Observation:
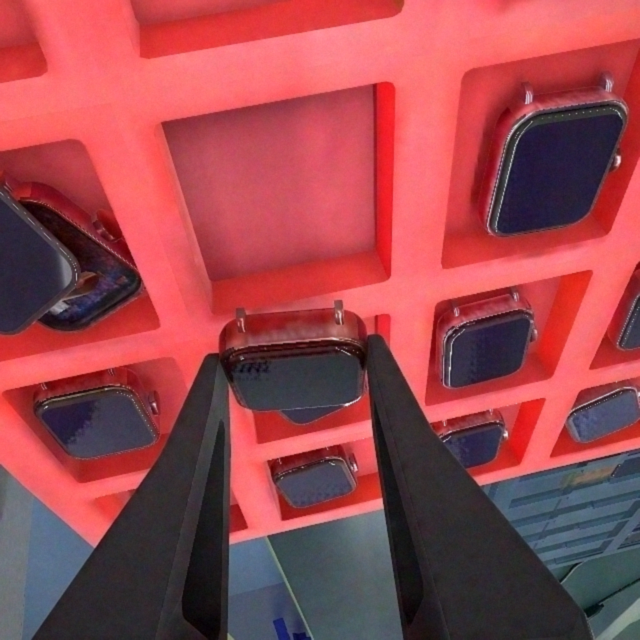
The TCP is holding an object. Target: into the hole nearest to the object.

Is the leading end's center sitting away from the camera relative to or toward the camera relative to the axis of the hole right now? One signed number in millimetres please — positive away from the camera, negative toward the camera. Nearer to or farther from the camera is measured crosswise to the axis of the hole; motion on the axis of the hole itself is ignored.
21
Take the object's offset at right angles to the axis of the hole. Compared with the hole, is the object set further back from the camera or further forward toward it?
Further back
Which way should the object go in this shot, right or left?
It should go right.
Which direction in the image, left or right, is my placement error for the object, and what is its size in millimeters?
Left, 7 mm
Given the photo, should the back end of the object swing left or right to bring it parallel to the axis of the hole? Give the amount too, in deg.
Right, 9°
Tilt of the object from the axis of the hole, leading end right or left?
Right
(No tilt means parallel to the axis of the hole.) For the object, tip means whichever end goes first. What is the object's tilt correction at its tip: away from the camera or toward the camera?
The tip needs 12° away from the camera.
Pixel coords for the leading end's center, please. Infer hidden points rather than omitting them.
[295, 340]
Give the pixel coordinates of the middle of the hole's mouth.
[291, 216]
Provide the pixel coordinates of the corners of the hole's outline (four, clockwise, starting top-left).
[149, 124], [397, 79], [392, 281], [212, 318]
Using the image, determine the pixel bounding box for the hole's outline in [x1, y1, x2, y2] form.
[149, 79, 397, 318]
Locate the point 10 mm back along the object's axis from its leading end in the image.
[297, 375]
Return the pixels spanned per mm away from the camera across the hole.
2.9
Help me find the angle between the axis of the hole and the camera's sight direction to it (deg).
41°
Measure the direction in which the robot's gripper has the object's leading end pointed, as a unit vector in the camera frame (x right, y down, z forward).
[-0.08, -0.88, 0.46]
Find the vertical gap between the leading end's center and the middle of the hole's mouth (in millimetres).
24 mm
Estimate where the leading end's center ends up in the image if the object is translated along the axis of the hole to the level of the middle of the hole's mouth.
[280, 277]
